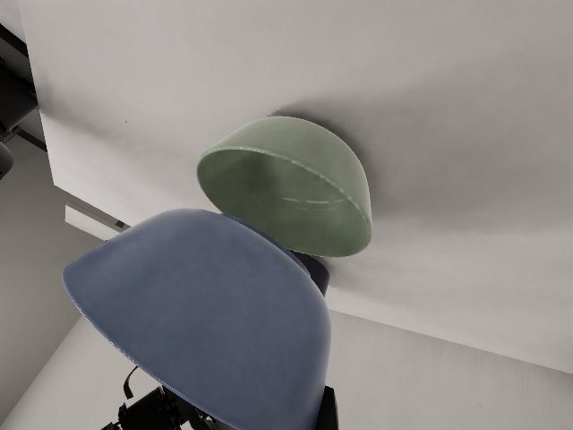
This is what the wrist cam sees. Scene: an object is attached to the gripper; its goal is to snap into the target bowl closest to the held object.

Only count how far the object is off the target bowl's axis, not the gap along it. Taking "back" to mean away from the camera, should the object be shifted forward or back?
back
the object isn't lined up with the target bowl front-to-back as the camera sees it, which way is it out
forward, toward the camera
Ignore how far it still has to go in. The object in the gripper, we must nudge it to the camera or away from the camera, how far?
Away from the camera, 20.5 mm.
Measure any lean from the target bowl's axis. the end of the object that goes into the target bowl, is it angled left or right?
right
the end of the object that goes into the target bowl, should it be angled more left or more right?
left
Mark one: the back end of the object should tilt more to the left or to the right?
right
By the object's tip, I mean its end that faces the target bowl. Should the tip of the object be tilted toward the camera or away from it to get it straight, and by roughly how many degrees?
Away from the camera, 3°
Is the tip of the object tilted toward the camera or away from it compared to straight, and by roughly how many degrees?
Toward the camera, 3°
